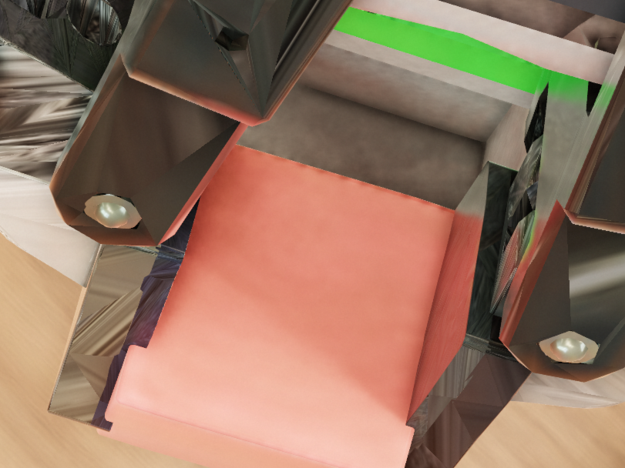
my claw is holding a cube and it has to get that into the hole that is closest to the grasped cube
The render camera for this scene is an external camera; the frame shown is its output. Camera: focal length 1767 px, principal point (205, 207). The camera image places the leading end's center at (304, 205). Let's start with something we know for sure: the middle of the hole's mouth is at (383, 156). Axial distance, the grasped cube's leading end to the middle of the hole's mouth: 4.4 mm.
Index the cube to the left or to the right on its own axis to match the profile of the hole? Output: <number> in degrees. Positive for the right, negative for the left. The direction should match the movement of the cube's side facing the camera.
2

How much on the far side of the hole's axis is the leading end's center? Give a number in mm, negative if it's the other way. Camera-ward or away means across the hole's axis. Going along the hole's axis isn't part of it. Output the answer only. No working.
5.9

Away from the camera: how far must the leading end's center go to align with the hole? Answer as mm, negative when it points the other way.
-5.9

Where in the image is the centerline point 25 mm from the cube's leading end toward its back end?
(245, 426)

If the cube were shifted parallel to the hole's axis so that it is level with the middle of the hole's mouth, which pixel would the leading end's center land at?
(311, 172)

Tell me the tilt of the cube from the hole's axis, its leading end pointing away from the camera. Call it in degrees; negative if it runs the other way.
-16

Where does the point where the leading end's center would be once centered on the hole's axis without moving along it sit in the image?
(377, 190)

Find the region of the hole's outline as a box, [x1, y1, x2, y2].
[216, 31, 573, 263]

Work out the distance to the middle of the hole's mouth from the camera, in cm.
19.0 cm

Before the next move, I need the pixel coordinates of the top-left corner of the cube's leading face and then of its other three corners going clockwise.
(192, 129), (468, 211), (399, 269), (162, 199)

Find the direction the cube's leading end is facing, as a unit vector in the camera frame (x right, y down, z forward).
[0.26, -0.93, 0.25]

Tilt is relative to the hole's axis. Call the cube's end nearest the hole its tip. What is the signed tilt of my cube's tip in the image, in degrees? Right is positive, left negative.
2°

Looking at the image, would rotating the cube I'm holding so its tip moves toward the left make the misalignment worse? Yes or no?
No
